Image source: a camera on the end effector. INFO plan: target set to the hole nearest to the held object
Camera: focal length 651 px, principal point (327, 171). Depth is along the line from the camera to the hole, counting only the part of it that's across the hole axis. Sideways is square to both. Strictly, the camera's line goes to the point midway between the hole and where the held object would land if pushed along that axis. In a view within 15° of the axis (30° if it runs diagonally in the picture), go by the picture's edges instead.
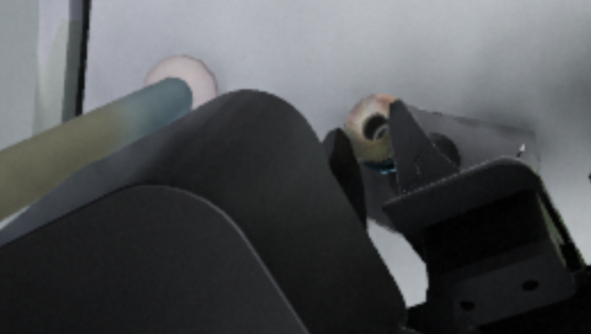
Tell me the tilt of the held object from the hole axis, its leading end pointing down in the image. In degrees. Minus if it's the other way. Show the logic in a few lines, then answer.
Leading end at (388, 139)
10 mm back along its center line: (374, 130)
If it were straight, that would be at (373, 127)
The difference has a component of 2.1 px down in the image
At about 3.22 px/mm, that's 2.1 / 3.22 = 0.7 mm
Its tail end leans asin(0.7 / 10) = 4° that way, so its leading end points up in the image
Final answer: -4
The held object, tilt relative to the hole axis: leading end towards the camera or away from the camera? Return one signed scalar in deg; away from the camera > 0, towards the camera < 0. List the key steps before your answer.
If it were straight, the held object would be seen about 37° from end-on
It's seen about 32° from end-on
Its tail end leans 37 - 32 = 5° towards the camera, so its leading end points away from the camera
Final answer: +5
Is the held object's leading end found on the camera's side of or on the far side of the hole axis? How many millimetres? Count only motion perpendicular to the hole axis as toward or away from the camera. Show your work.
Leading end at (388, 139), hole at (422, 167)
Gap along the axis ≈ 3.3 mm
Pushed straight in, it lands at (393, 143)
Its miss has a component of 38.4 px away from the camera
Scale that way ≈ 2.56 px/mm
Offset = 38.4 / 2.56 = 15.0 mm
Final answer: 15.0 mm to the far side
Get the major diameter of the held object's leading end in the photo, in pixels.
70
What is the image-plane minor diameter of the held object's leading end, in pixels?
59
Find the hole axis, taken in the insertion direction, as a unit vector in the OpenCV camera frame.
[0.54, 0.35, 0.77]
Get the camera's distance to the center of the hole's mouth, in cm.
20.6 cm
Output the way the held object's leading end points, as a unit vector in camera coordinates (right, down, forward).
[0.52, 0.24, 0.82]
